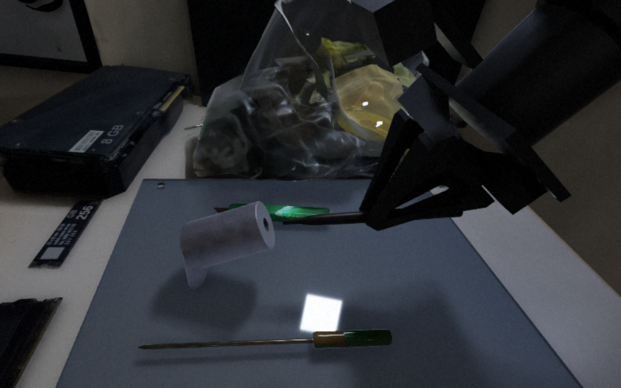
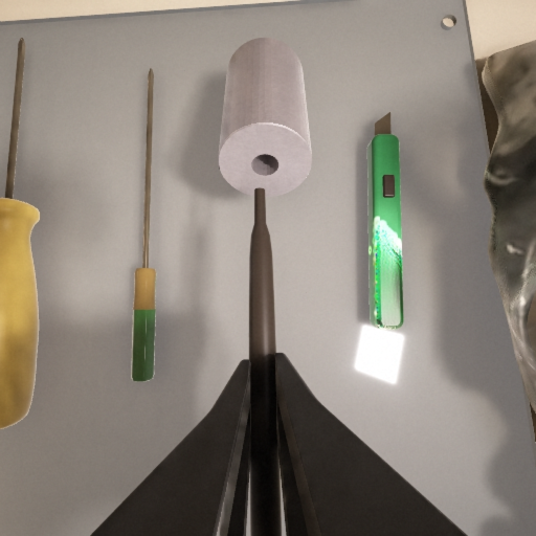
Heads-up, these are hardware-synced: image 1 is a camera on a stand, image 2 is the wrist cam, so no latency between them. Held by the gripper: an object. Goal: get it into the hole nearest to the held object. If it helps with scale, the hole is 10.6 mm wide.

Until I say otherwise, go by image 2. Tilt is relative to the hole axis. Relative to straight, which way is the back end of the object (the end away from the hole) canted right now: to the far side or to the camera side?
Far side
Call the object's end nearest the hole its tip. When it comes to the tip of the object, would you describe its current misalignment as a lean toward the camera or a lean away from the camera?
Toward
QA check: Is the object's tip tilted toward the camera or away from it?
The tip is tilted 18.2° toward the camera.
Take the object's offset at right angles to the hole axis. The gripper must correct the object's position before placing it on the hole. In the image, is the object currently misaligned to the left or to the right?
To the left
